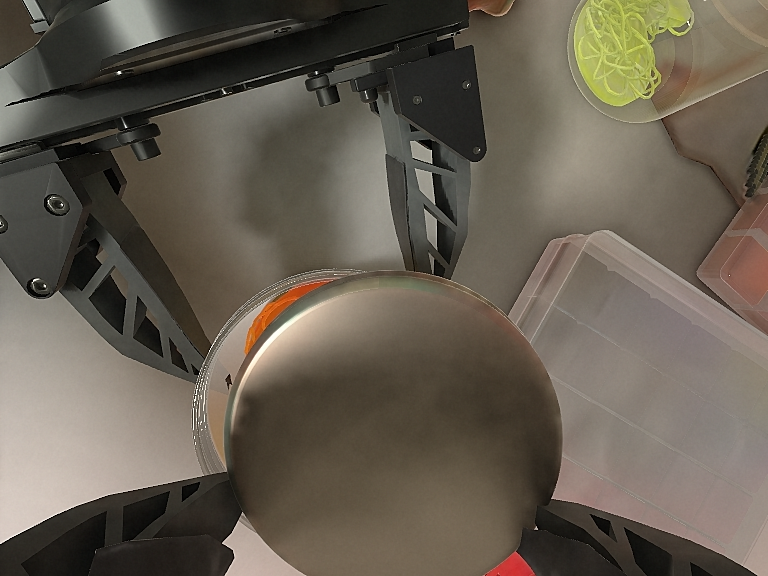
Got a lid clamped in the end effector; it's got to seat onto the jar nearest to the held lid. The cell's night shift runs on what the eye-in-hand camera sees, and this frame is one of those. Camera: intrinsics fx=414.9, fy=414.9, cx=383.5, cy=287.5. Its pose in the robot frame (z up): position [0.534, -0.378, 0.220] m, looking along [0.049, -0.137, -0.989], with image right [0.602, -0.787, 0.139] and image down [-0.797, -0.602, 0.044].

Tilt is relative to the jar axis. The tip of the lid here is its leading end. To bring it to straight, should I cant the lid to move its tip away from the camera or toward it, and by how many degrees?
Tip away from the camera, 2°
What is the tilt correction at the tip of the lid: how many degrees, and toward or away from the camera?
2° away from the camera
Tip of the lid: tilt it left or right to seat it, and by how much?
Left by 10°
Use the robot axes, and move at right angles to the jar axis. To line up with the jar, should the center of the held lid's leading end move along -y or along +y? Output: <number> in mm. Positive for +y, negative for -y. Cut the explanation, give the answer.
10.2
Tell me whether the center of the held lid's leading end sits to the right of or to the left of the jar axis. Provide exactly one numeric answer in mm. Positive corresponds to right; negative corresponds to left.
12.7
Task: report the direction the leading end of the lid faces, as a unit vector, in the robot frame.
[0.16, -0.08, -0.98]
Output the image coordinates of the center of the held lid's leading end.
(391, 429)
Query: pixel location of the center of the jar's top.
(339, 415)
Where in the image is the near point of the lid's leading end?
(352, 274)
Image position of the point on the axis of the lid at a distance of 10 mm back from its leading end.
(391, 449)
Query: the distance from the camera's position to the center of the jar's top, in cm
12.5 cm
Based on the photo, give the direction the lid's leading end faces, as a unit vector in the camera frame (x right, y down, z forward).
[0.02, -0.13, 0.99]
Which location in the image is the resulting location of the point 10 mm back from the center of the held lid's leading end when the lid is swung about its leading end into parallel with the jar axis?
(398, 445)
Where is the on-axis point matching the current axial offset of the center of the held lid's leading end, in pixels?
(341, 433)
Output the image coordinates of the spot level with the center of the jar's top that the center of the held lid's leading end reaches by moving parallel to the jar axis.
(384, 413)
